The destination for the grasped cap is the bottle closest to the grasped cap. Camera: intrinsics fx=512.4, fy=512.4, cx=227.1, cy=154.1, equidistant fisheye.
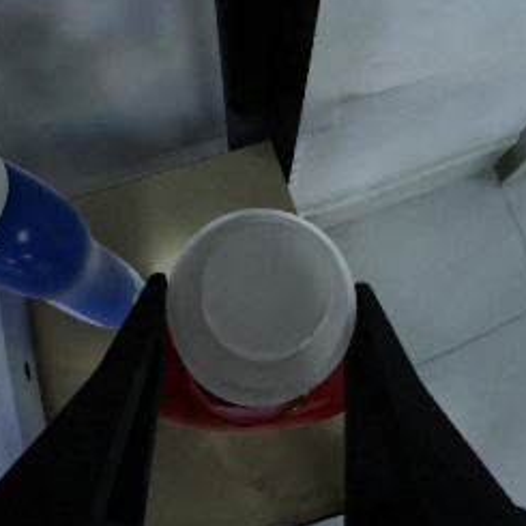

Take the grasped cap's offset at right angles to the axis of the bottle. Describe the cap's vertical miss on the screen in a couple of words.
Too far up

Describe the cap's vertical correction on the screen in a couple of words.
Move it down

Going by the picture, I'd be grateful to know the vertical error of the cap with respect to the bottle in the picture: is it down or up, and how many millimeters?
Up, 11 mm

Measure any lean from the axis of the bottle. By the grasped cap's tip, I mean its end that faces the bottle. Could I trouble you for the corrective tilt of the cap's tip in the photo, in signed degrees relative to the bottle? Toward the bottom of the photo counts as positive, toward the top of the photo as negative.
-4°

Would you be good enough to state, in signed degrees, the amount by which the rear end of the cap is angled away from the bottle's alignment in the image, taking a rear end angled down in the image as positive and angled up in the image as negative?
-4°

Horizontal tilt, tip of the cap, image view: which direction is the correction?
Right

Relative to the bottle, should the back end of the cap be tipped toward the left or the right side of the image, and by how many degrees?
Toward the left side, 2 degrees

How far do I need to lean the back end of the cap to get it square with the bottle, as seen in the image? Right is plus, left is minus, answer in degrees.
-2°

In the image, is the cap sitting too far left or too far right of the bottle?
Right

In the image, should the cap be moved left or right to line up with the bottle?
Left
